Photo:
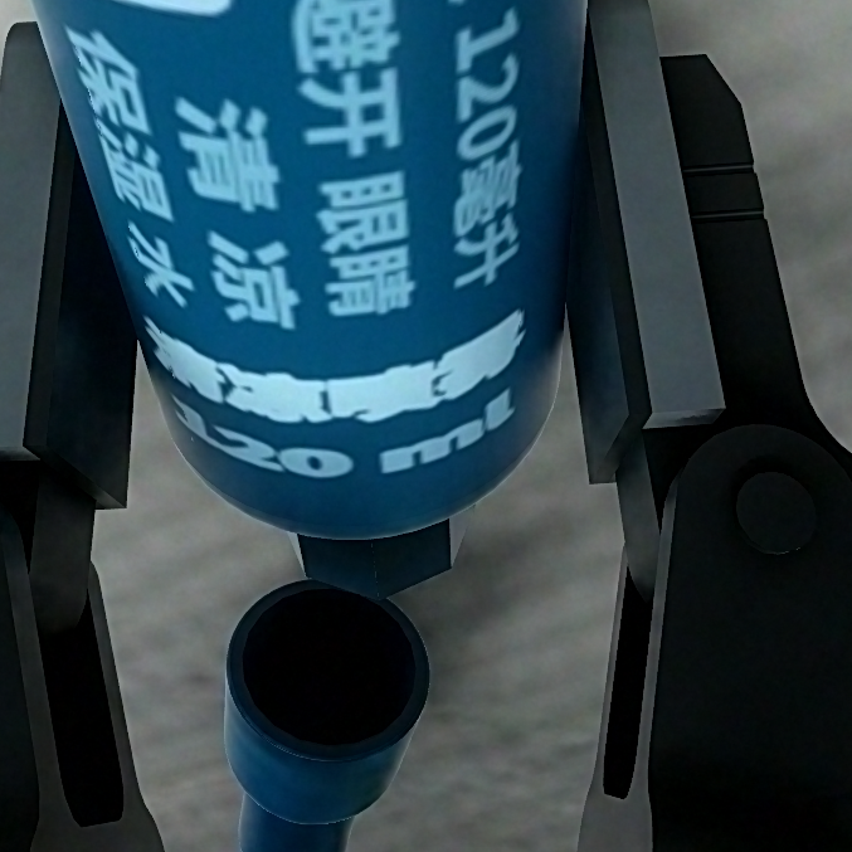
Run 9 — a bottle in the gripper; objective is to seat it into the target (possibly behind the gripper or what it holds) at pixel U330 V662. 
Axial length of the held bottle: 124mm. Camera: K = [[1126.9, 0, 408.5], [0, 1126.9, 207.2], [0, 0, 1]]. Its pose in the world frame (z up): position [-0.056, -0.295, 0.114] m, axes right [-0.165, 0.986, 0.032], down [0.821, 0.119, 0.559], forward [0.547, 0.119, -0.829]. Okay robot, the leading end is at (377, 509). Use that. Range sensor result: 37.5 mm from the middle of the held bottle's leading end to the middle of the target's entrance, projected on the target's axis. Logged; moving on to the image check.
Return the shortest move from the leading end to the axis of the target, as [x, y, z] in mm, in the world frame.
[0.0, -0.8, -5.5]
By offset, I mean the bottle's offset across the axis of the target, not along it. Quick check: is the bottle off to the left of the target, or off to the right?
It's off to the right.
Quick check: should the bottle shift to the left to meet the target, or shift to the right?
It should shift to the left.
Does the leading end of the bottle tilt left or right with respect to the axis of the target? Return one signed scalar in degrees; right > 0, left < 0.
11
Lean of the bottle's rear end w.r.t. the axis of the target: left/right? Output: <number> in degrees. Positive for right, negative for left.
-11
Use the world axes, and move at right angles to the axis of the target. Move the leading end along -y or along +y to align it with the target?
-y
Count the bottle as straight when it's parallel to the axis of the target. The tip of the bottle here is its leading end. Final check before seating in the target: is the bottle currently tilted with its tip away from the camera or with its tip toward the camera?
It is tilted with its tip 11° away from the camera.
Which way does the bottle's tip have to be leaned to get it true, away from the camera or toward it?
Toward
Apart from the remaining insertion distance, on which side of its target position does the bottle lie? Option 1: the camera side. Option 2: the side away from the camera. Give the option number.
1
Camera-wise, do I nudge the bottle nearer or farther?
farther
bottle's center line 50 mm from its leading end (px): (339, 183)
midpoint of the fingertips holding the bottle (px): (338, 113)
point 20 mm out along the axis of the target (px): (349, 568)
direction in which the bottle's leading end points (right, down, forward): [0.05, 0.73, 0.68]
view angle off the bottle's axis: 32°
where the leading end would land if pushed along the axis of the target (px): (335, 699)
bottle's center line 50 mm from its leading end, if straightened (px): (460, 136)
